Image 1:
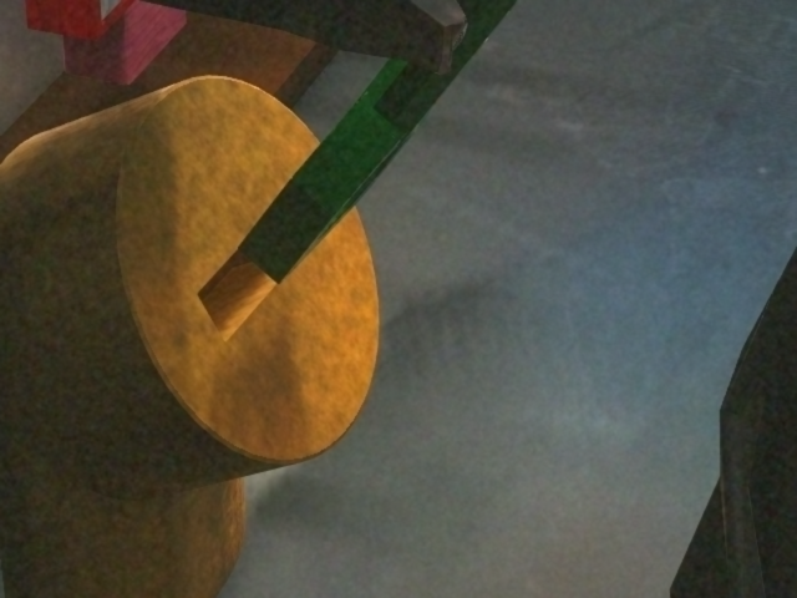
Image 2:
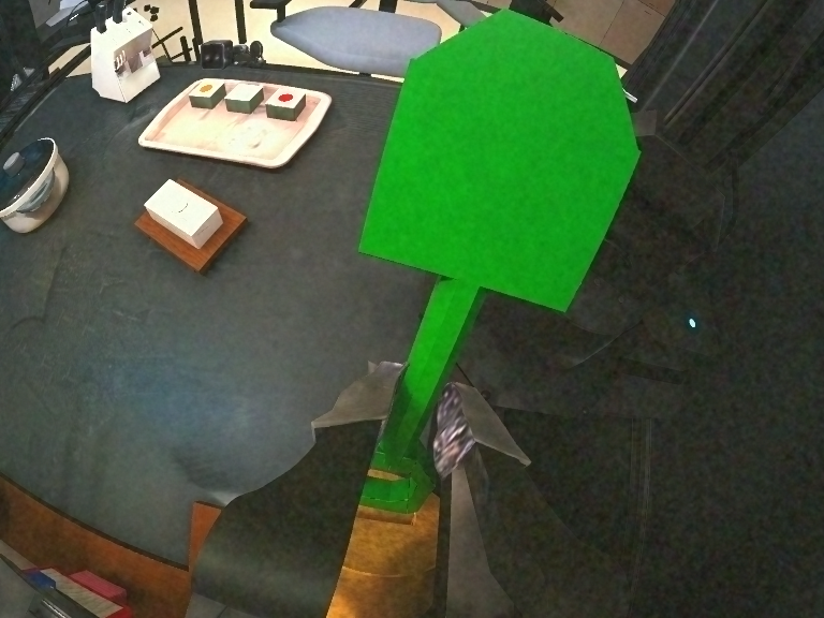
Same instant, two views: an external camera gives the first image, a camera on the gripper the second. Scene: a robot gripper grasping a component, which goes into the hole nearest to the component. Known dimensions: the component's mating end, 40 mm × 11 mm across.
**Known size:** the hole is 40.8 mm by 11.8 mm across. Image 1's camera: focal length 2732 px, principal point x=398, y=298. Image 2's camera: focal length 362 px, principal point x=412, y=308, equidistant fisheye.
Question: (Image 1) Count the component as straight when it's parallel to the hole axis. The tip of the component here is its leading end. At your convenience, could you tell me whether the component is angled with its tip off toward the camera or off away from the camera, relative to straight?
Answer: Away
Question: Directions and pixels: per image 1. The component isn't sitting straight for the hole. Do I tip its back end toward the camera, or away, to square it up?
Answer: Away
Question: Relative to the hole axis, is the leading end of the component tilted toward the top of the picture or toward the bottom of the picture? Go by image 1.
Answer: Down
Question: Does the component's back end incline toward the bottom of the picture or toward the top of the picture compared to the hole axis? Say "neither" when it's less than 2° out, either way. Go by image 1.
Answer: Up
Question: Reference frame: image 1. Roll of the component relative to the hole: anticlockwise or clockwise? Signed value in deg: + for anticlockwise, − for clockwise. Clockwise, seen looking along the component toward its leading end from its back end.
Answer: -1
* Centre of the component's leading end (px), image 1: x=297, y=227
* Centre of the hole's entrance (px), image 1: x=256, y=267
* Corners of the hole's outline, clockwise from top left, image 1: x=286, y=195, x=312, y=242, x=225, y=342, x=196, y=293
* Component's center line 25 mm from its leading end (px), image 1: x=353, y=156
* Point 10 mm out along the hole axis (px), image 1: x=293, y=256
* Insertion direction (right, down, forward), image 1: [-0.79, 0.22, 0.58]
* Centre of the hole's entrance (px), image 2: x=373, y=512
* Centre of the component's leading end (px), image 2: x=372, y=497
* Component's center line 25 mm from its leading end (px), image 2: x=384, y=469
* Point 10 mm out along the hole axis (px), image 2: x=377, y=496
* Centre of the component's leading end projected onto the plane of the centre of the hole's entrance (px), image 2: x=367, y=517
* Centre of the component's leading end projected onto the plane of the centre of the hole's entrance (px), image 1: x=251, y=241
